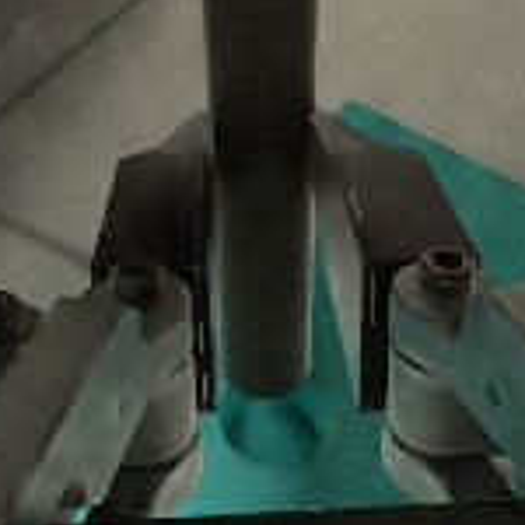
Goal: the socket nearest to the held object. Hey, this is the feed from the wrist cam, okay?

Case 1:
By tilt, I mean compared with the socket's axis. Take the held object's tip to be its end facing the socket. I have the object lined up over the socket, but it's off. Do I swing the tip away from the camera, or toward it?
Away from the camera.
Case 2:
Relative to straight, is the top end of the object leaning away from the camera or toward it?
It leans 13 degrees away from the camera.
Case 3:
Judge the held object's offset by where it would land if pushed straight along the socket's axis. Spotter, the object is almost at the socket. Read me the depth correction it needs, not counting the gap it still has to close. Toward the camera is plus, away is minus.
+4.4 mm
